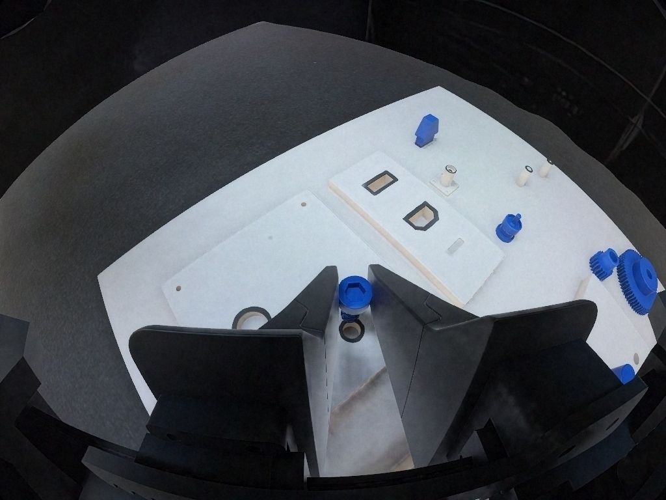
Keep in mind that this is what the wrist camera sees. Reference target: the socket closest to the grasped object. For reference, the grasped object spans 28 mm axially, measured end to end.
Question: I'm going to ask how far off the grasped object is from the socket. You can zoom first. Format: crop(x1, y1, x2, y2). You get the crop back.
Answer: crop(290, 240, 390, 340)
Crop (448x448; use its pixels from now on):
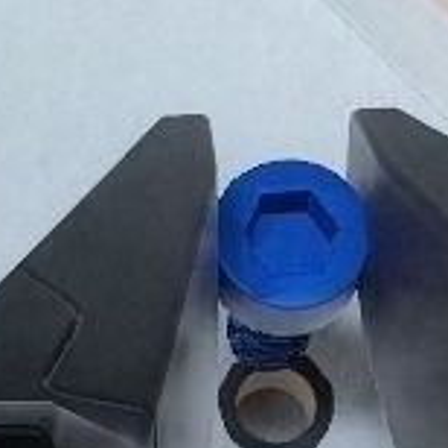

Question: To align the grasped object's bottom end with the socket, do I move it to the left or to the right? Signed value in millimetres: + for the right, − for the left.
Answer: 2.7

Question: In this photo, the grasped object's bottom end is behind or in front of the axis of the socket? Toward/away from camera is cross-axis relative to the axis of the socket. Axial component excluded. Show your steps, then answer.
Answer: Lower end at (267, 332), socket at (276, 403)
Gap along the axis ≈ 14.1 mm
Pushed straight in, it lands at (259, 370)
Its miss has a component of 27.6 px away from the viewer
Scale that way ≈ 8.79 px/mm
Offset = 27.6 / 8.79 = 3.1 mm
Answer: behind

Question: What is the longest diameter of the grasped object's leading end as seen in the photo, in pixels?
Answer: 83

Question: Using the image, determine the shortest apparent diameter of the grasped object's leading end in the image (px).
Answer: 79

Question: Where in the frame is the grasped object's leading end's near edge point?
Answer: (257, 371)

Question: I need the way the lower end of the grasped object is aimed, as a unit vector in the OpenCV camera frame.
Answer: [0.00, 0.49, 0.87]

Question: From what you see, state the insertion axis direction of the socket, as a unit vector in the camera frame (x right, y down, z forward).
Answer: [-0.01, 0.50, 0.87]

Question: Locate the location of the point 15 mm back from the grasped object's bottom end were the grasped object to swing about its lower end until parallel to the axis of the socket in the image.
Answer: (279, 282)
